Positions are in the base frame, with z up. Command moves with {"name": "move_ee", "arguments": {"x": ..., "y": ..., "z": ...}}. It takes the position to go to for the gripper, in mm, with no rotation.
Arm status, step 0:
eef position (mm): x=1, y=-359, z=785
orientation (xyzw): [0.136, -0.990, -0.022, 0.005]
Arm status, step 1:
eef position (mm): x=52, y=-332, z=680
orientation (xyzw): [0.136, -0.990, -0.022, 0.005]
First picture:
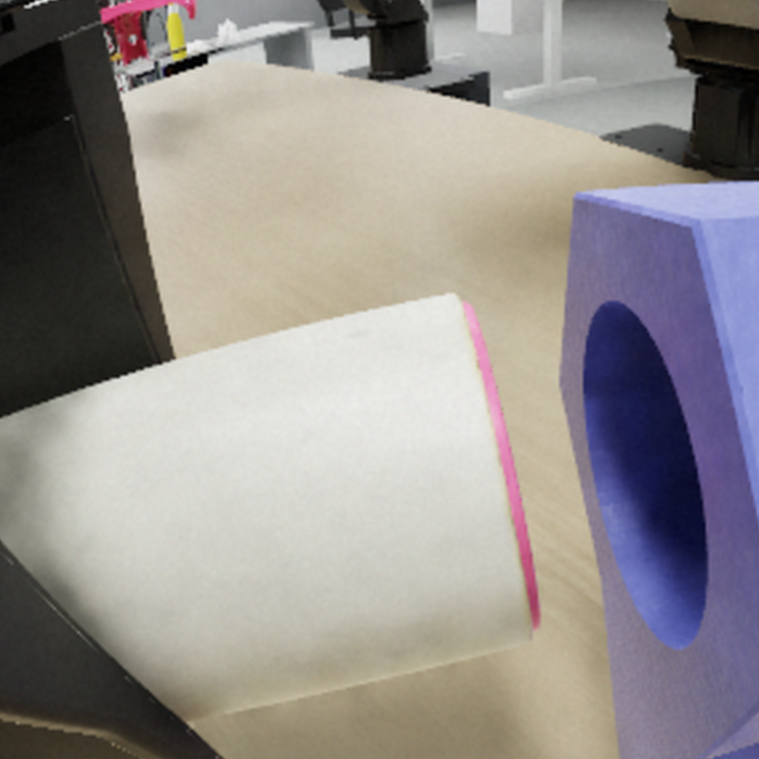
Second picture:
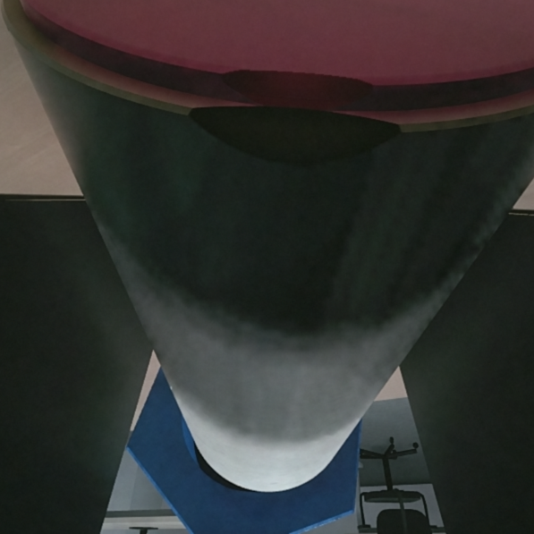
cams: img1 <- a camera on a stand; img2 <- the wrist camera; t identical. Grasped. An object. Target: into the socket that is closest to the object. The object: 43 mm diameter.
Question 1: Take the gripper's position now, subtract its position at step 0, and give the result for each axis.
x=51, y=27, z=-105
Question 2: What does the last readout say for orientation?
[0.136, -0.990, -0.022, 0.005]
